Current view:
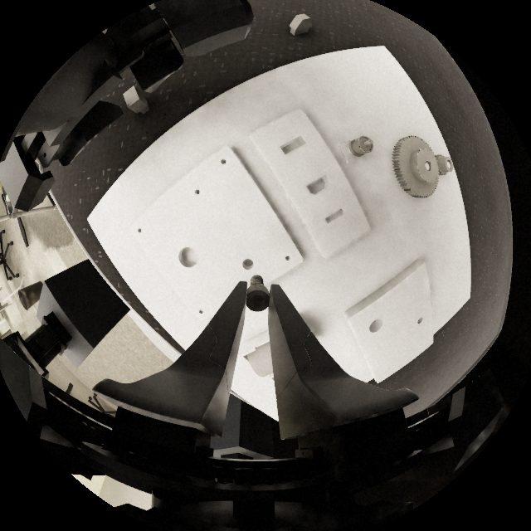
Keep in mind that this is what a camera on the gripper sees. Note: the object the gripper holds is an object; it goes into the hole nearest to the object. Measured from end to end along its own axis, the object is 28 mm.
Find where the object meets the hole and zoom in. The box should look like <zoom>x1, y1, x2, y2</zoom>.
<zoom>200, 240, 300, 340</zoom>
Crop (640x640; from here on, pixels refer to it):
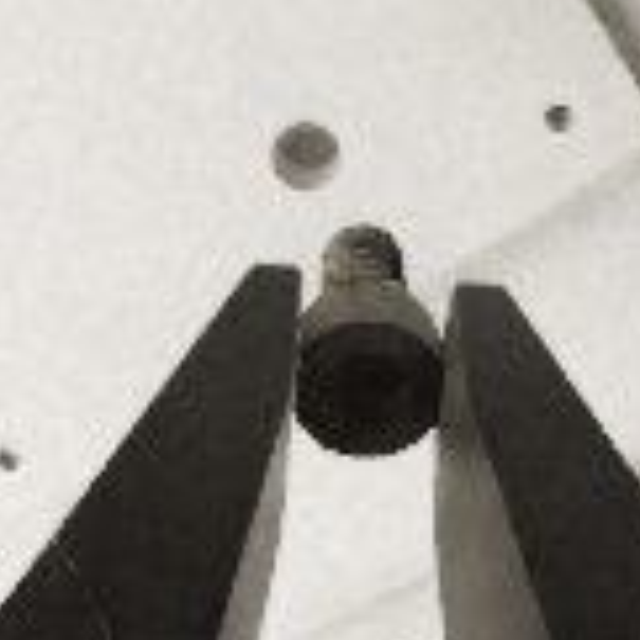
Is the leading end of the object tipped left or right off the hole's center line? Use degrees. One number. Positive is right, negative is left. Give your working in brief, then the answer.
Leading end at (362, 259)
20 mm back along its center line: (366, 347)
If it were straight, that would be at (361, 349)
The difference has a component of 4.1 px right
At about 11.76 px/mm, that's 4.1 / 11.76 = 0.3 mm
Its rear end leans asin(0.3 / 20) = 1° that way, so its leading end points left
=> -1
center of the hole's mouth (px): (307, 157)
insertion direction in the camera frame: [-0.04, -0.31, 0.95]
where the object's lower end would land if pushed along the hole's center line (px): (363, 156)
